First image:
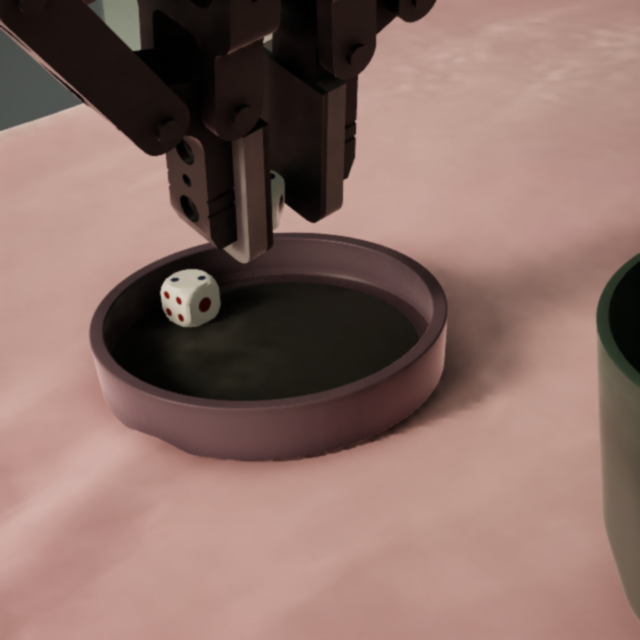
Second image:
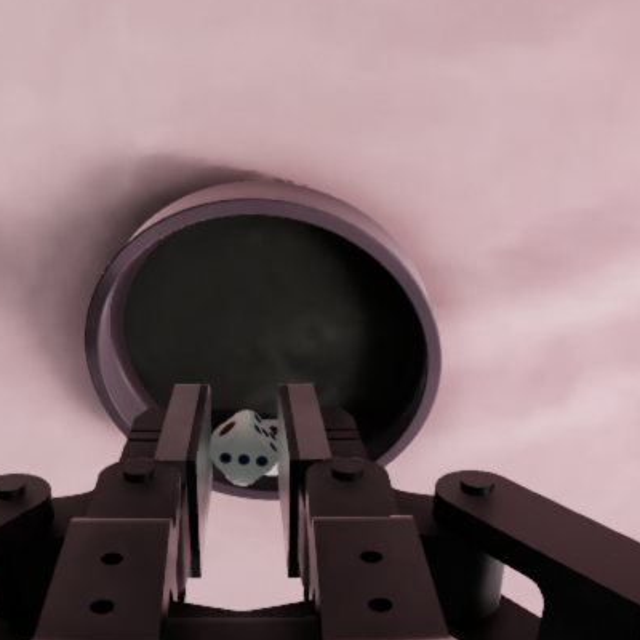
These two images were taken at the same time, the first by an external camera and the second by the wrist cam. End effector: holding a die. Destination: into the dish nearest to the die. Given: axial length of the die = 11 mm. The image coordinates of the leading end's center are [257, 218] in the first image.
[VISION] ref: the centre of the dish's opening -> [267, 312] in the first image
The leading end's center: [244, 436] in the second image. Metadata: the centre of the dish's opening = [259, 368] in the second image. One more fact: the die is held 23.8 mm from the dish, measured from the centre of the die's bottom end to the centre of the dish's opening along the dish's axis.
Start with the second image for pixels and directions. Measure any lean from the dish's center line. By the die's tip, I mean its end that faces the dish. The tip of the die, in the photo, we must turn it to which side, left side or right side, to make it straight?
right
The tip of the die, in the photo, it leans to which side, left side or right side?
left
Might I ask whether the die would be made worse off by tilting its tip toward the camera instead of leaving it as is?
No
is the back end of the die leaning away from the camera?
no
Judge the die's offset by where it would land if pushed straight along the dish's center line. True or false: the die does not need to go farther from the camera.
True
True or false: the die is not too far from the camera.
False
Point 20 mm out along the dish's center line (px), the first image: [260, 235]
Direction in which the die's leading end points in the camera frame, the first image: [-0.01, 0.71, 0.70]
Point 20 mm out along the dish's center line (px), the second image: [248, 422]
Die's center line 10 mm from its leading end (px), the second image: [243, 458]
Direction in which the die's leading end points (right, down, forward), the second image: [0.00, -0.27, 0.96]
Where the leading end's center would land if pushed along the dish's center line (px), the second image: [258, 371]
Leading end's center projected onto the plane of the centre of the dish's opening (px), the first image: [266, 310]
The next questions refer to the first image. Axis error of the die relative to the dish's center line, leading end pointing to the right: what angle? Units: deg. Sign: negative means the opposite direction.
-3
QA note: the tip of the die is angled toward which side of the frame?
Left
